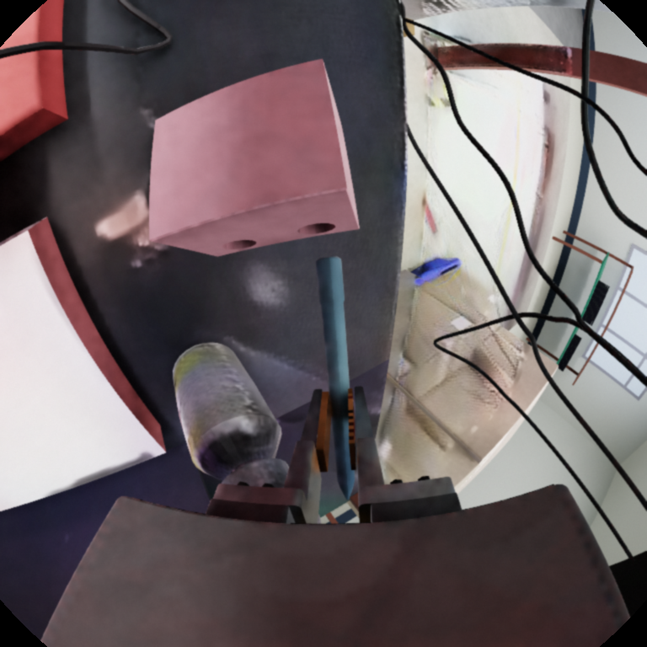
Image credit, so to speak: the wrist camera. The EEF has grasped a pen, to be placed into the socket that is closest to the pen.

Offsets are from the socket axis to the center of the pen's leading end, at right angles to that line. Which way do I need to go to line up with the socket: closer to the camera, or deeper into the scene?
Closer to the camera.
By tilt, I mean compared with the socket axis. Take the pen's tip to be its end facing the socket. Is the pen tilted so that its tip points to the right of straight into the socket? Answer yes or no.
yes
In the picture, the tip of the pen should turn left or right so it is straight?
left
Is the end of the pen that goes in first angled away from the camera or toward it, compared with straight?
toward
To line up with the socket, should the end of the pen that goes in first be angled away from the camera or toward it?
away
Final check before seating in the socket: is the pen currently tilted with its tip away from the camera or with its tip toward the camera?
It is tilted with its tip 9.0° toward the camera.
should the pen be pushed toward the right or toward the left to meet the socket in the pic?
toward the left
